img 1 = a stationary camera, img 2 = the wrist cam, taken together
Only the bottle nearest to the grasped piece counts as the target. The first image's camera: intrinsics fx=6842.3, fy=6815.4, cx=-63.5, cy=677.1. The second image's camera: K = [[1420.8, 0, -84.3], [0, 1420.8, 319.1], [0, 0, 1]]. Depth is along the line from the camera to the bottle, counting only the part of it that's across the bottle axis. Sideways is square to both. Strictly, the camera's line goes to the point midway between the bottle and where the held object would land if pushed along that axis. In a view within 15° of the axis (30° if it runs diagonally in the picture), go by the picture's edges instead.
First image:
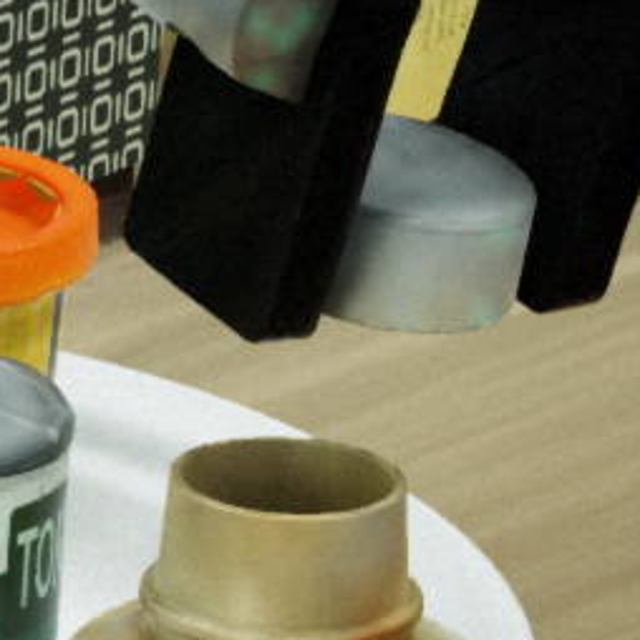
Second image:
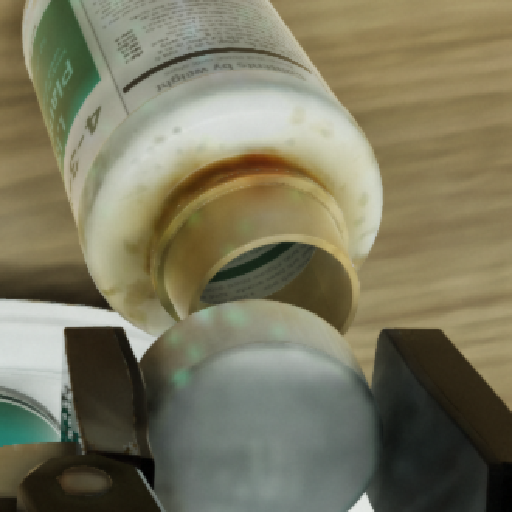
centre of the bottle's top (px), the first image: (288,475)
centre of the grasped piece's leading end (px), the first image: (366,273)
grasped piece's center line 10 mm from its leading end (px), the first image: (391,176)
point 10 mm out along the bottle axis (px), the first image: (295,374)
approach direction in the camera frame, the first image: [-0.04, 0.92, 0.38]
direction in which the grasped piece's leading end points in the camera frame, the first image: [-0.20, 0.87, 0.44]
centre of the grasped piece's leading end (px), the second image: (242,404)
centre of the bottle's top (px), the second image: (274,309)
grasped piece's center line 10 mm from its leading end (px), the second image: (259,447)
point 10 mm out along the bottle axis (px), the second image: (296,355)
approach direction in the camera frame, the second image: [-0.07, -0.57, 0.82]
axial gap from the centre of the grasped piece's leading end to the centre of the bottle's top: 18.1 mm
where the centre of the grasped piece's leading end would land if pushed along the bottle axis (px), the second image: (206,316)
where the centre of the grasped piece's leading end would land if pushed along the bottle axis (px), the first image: (354,455)
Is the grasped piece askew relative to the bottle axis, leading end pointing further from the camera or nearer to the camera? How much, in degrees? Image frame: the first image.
3.9° further
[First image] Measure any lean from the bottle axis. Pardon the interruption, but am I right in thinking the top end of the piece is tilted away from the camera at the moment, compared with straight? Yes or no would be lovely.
No
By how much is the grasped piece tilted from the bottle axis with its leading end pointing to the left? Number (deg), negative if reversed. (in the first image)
9.6
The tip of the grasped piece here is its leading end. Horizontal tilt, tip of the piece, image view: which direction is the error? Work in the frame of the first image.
Left
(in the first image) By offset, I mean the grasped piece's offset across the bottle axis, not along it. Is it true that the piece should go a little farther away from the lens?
No
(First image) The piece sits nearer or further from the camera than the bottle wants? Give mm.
Further, 6.4 mm.
